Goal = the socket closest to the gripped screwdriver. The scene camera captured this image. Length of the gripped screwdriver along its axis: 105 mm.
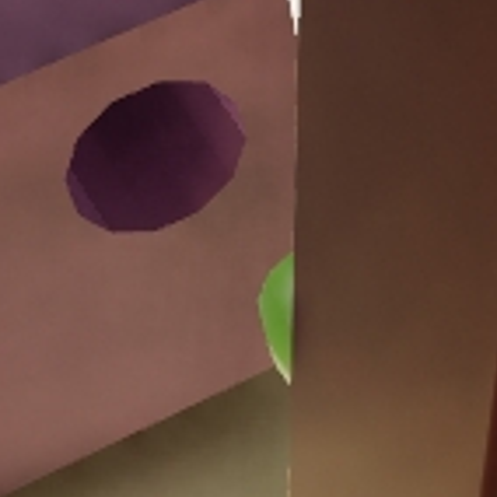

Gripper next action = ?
Tilt the gripped screwdriver's rear end 4° right and 4° away from the camera, pivoting on its leading end. Shift the gripped screwdriver 4 mm left and 11 mm towards the camera. Then guide it straight in.
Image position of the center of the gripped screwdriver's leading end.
(316, 283)
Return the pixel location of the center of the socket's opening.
(157, 159)
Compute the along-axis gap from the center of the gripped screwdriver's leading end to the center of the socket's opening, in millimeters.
7 mm
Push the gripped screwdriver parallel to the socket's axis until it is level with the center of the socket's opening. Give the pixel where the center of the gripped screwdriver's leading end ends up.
(268, 214)
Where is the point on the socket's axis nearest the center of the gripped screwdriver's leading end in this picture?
(206, 232)
